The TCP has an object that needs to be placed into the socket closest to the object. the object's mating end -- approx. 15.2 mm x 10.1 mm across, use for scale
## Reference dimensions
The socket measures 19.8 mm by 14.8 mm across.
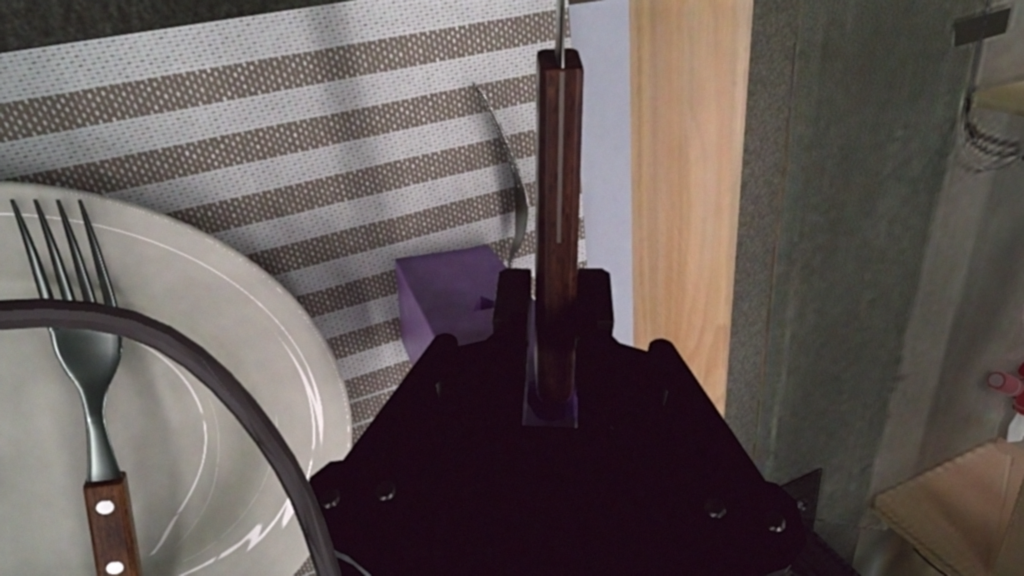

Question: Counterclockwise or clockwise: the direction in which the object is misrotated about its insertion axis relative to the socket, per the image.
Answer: clockwise

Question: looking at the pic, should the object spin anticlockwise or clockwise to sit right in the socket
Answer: anticlockwise

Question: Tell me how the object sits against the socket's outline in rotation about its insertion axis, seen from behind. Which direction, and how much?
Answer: Clockwise, 19 degrees

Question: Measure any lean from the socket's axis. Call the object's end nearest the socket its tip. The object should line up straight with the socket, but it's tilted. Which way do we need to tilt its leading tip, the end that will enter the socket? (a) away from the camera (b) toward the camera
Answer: b

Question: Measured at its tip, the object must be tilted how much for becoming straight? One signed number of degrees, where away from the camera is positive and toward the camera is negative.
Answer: -11°

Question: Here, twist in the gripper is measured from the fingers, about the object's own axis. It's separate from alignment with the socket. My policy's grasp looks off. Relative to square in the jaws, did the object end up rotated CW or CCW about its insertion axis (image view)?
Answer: CCW

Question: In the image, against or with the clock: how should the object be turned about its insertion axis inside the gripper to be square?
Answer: with the clock
